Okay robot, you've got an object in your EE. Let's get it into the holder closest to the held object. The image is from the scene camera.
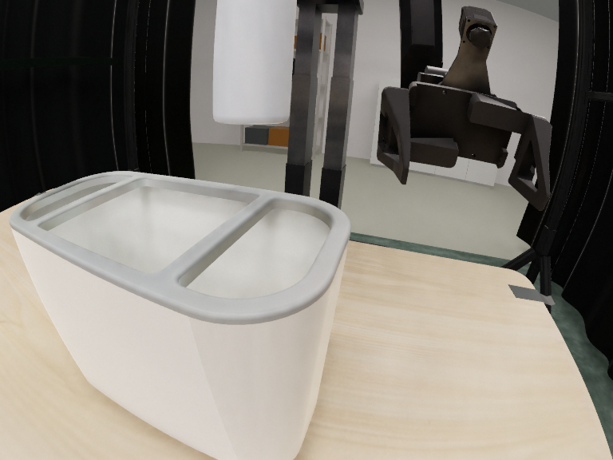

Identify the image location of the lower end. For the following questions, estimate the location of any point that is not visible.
[251, 121]
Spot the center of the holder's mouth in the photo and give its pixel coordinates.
[276, 234]
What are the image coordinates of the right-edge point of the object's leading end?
[288, 121]
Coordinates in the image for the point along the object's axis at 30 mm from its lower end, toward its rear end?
[255, 30]
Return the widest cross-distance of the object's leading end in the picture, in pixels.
75 px
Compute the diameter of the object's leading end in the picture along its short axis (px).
7 px
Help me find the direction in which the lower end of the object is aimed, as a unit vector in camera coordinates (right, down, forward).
[-0.06, 0.90, 0.44]
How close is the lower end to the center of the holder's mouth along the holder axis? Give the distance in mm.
31.6 mm
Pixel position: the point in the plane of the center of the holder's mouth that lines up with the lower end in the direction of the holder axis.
[249, 211]
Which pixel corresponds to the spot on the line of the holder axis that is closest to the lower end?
[281, 128]
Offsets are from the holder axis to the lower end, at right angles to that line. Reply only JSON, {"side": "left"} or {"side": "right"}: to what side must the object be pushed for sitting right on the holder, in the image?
{"side": "right"}
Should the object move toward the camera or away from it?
toward
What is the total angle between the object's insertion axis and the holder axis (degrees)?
1°
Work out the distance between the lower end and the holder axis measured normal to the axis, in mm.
20.3 mm
